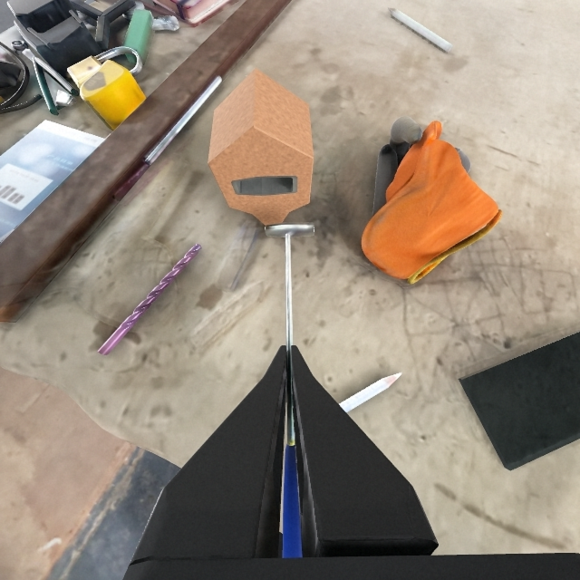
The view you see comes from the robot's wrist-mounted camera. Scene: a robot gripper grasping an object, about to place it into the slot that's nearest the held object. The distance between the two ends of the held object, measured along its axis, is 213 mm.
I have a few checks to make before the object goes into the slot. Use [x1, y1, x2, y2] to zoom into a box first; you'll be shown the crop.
[170, 140, 430, 400]
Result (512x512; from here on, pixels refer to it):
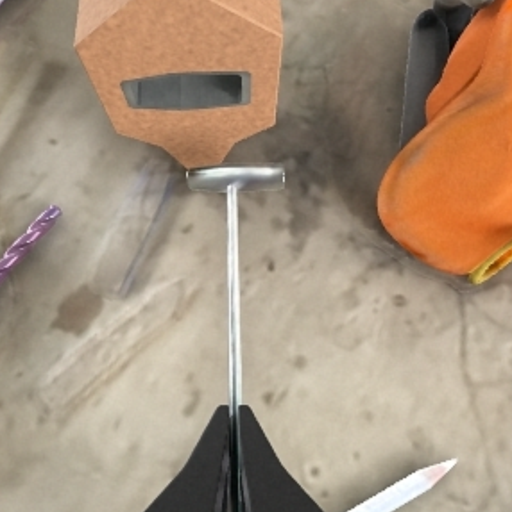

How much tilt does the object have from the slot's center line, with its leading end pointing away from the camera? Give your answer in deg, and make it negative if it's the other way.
6

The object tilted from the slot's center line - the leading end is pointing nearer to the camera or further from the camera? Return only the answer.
further
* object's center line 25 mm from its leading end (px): (237, 218)
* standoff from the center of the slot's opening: 24.0 mm
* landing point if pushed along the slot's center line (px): (233, 117)

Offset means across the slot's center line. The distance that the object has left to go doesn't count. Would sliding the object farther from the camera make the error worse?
Yes

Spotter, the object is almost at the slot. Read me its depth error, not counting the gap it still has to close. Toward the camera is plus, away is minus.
-12.8 mm
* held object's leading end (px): (235, 166)
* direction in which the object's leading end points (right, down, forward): [-0.02, -0.92, 0.38]
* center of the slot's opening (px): (187, 92)
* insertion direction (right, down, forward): [-0.03, -0.96, 0.28]

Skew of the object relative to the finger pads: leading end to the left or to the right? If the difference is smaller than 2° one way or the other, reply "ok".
ok
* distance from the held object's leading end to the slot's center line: 22.4 mm
